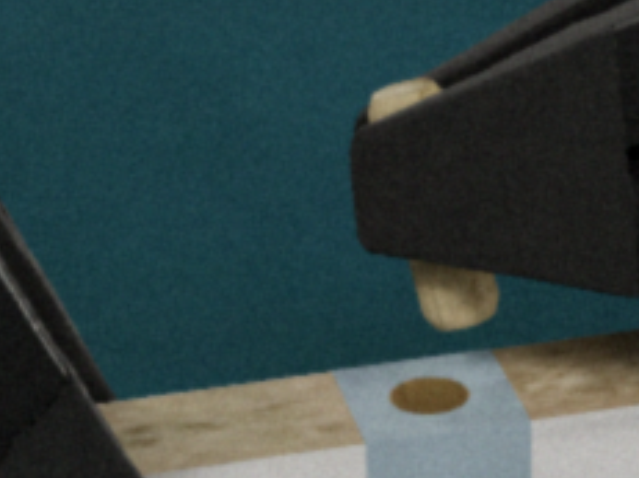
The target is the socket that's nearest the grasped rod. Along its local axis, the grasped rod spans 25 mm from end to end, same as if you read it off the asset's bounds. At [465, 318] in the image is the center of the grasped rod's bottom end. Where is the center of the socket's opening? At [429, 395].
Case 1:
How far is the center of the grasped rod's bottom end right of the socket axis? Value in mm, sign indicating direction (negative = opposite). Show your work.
Lower end at [465, 318], socket at [429, 395]
Gap along the axis ≈ 4.7 mm
Pushed straight in, it lands at [466, 359]
Its miss has a component of 39.5 px right
Scale that way ≈ 9.92 px/mm
Offset = 39.5 / 9.92 = 4.0 mm
So: 4.0

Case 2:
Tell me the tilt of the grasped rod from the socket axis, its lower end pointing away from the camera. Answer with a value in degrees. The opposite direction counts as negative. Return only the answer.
-11

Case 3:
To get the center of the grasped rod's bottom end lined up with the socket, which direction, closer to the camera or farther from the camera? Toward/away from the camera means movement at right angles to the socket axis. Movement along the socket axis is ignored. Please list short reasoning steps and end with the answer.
Lower end at [465, 318], socket at [429, 395]
Gap along the axis ≈ 4.7 mm
Pushed straight in, it lands at [466, 359]
Its miss has a component of 34.5 px farther from the camera
Scale that way ≈ 4.62 px/mm
Offset = 34.5 / 4.62 = 7.5 mm
So: closer
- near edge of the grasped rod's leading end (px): [464, 330]
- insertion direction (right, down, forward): [0.07, 0.90, 0.43]
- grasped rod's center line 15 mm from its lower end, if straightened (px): [458, 185]
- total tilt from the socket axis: 16 deg
